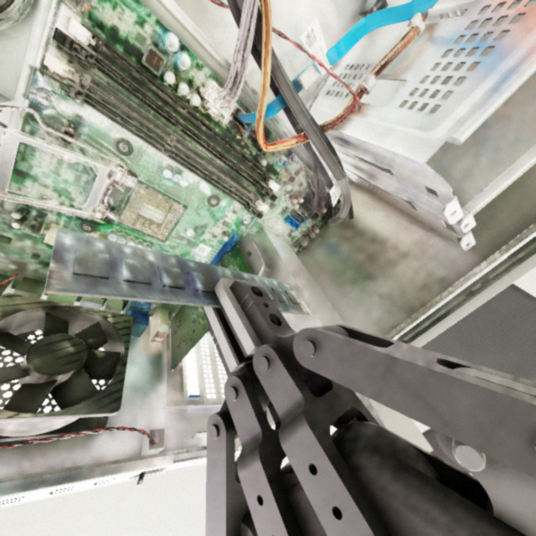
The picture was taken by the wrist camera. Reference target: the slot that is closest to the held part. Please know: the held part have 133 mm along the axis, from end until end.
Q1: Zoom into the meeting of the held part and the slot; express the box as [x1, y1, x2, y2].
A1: [140, 130, 390, 380]
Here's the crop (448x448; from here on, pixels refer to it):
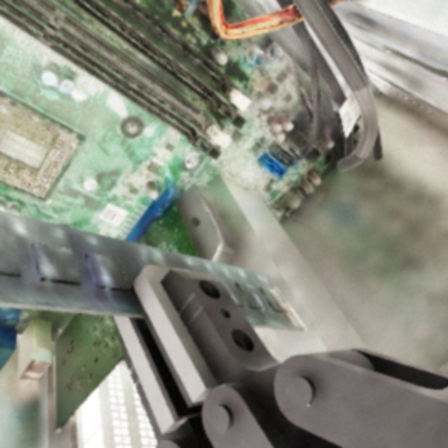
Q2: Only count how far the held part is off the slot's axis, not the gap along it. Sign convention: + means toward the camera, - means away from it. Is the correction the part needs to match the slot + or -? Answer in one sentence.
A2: The correction is -.
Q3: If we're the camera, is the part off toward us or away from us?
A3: toward us
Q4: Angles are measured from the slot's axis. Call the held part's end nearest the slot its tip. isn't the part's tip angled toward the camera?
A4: no
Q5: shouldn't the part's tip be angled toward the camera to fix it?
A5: yes
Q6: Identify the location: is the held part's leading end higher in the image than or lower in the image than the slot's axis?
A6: higher
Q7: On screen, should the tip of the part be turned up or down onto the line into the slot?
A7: down
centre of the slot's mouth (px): (272, 338)
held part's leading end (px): (285, 301)
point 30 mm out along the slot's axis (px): (220, 321)
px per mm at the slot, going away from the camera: 1.8
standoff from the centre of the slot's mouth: 5 mm
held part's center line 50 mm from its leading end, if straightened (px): (191, 262)
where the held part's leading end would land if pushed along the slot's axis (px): (293, 304)
